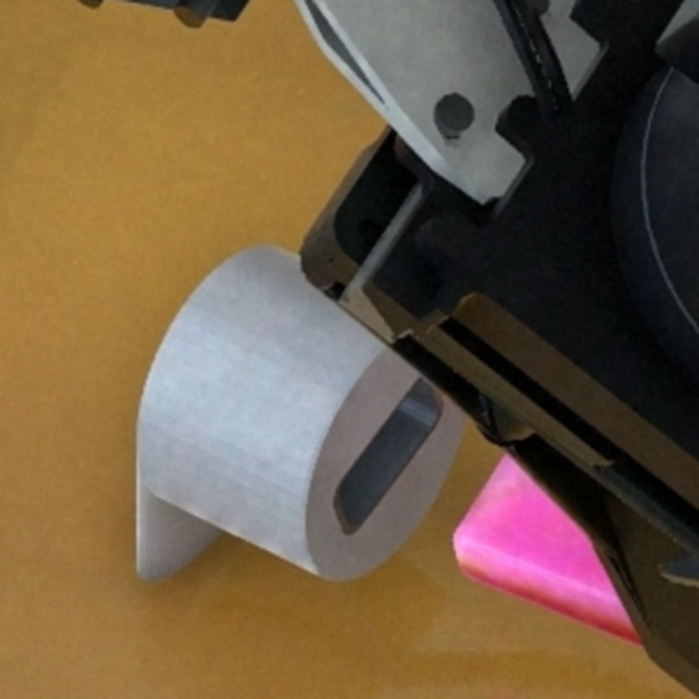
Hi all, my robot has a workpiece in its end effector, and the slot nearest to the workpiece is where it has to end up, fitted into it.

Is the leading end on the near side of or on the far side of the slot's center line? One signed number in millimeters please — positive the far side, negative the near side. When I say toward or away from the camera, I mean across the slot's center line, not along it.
+3.1
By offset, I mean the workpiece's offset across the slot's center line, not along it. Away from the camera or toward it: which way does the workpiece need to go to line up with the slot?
toward
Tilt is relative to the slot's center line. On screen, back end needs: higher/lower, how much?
Lower, 3°
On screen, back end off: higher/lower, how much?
Higher, 3°
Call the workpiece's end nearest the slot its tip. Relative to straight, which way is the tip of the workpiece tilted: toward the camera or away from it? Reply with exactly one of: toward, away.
toward
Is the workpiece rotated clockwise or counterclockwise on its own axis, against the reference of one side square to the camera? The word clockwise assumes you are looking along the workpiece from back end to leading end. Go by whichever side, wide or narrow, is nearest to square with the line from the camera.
clockwise
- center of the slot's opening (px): (388, 453)
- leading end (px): (487, 498)
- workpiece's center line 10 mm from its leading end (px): (545, 522)
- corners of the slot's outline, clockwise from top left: (425, 371), (441, 415), (352, 534), (335, 491)
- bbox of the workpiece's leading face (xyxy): [444, 422, 528, 575]
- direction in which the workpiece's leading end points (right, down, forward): [-0.84, -0.34, 0.42]
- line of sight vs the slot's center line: 63°
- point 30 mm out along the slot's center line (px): (553, 531)
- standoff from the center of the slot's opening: 16.4 mm
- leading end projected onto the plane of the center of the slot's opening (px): (398, 456)
